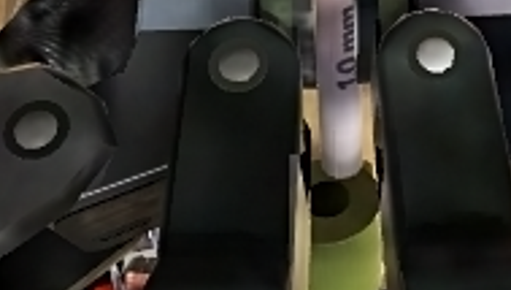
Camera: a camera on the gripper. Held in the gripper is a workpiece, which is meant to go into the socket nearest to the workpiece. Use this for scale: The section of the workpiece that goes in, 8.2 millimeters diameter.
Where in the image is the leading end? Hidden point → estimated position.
(342, 163)
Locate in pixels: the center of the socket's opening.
(327, 198)
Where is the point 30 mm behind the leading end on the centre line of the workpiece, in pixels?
(338, 48)
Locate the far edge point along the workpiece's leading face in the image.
(341, 147)
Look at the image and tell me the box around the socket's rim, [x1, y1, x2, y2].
[303, 180, 350, 217]
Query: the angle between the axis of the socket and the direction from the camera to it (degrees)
40 degrees
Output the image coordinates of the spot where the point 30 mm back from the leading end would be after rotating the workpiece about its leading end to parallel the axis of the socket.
(336, 44)
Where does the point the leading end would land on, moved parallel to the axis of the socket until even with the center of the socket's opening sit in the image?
(344, 210)
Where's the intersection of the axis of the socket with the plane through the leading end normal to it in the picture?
(323, 151)
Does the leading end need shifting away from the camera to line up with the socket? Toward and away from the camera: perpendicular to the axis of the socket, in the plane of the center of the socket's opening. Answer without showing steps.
Yes
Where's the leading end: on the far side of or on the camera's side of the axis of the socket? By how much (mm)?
Camera's side, 3.5 mm
